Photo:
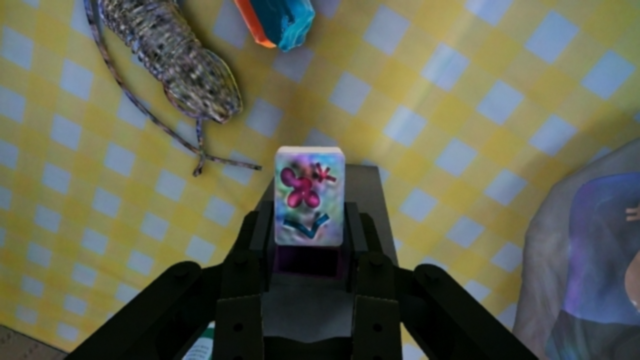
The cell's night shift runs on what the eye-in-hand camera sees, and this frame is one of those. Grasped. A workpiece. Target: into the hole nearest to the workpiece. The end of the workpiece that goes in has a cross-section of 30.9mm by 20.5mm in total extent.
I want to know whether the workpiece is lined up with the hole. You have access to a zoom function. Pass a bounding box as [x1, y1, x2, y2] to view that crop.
[180, 80, 410, 310]
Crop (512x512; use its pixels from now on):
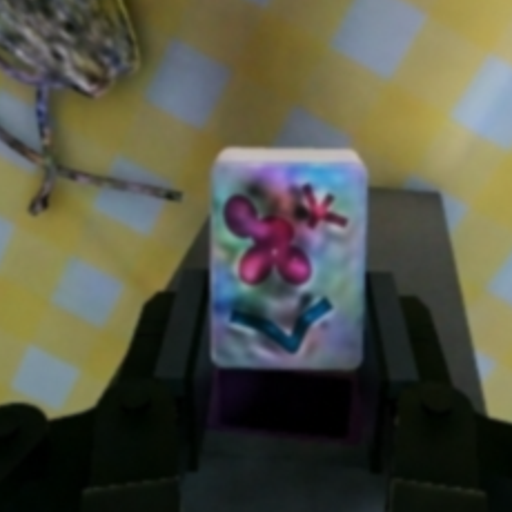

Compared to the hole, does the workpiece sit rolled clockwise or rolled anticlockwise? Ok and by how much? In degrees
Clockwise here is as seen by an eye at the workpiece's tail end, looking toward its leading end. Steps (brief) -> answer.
Across its leading end, its midline runs from (215, 349) to (356, 352)
Matched to the hole, that would run from (216, 346) to (356, 356)
So it's rolled about 7° anticlockwise
So: anticlockwise, 7°

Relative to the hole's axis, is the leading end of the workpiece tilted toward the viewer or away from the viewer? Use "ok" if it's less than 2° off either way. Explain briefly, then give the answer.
If it were straight, the workpiece would be seen about 56° from end-on
It's seen about 66° from end-on
Its tail end leans 66 - 56 = 10° away from the viewer, so its leading end points toward the viewer
So: toward

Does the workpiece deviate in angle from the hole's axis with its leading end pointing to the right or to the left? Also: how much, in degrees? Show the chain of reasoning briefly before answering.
Leading end at (286, 351)
30 mm back along its center line: (290, 215)
If it were straight, that would be at (293, 223)
The difference has a component of 3.0 px to the left
At about 4.96 px/mm, that's 3.0 / 4.96 = 0.6 mm
Its tail end leans asin(0.6 / 30) = 1° that way, so its leading end points to the right
So: right, 1°
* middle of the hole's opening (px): (281, 399)
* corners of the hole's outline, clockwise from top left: (220, 365), (353, 379), (349, 439), (199, 423)
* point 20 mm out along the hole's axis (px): (285, 322)
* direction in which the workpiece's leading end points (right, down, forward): [-0.04, 0.97, 0.24]
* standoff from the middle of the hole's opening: 13.1 mm
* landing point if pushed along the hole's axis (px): (283, 400)
